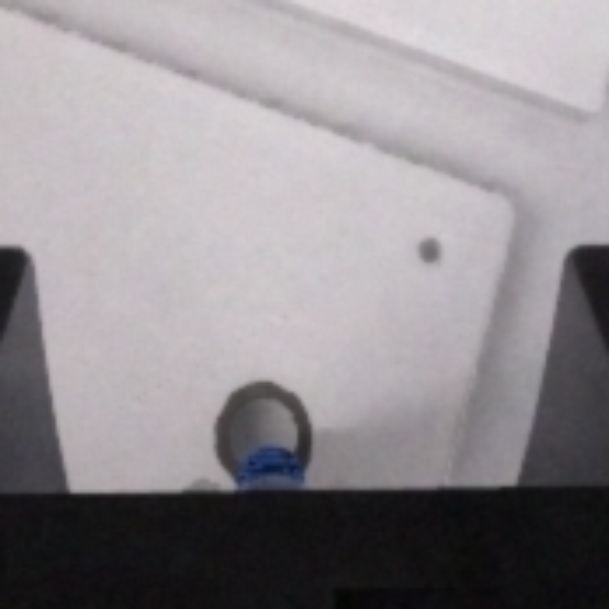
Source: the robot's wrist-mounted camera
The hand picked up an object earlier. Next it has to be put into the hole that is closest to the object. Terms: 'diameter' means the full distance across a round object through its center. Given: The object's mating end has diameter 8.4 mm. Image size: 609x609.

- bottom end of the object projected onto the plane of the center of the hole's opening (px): [268, 475]
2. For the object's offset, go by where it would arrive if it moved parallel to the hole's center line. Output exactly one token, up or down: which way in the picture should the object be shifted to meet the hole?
up
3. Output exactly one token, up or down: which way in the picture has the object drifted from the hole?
down
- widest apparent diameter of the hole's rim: 77 px
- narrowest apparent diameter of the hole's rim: 67 px
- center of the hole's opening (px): [263, 436]
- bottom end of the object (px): [270, 482]
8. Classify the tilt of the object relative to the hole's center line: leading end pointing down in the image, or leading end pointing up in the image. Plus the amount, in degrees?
Hard to tell from this view: somewhere between 40° up and 0°. I'd look again from closer, or from another side.
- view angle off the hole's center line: 4°
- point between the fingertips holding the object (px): [264, 515]
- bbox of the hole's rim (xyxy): [229, 398, 297, 475]
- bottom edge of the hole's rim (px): [263, 475]
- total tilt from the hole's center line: 11°
